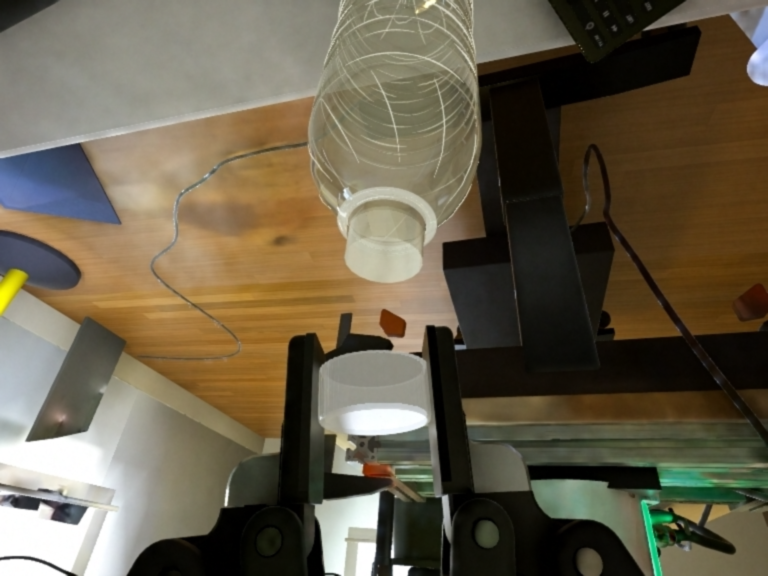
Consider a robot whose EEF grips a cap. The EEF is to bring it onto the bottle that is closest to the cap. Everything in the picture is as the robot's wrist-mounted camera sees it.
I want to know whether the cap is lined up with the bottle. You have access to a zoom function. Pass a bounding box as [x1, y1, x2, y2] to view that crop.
[270, 170, 600, 500]
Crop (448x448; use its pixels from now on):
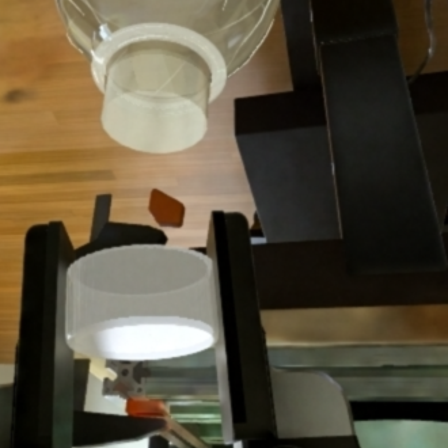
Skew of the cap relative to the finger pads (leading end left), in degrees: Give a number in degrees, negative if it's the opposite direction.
0
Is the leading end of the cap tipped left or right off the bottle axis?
left
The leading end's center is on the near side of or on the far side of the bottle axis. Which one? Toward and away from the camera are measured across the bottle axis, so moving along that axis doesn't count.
far side
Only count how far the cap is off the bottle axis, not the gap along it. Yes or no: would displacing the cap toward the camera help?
Yes
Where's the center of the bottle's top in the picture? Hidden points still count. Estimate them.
(153, 124)
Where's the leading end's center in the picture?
(141, 273)
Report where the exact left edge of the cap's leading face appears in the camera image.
(66, 275)
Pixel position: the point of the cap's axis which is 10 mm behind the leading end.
(143, 324)
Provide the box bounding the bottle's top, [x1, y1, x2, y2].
[101, 89, 207, 153]
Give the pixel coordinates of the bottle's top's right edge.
(207, 129)
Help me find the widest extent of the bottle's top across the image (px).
107 px
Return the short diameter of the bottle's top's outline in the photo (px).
63 px
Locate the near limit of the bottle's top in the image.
(157, 89)
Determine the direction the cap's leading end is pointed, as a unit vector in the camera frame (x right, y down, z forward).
[-0.05, -0.86, 0.52]
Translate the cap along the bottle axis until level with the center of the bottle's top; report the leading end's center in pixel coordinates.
(155, 128)
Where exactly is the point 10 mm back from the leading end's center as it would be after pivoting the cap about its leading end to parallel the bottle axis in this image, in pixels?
(137, 324)
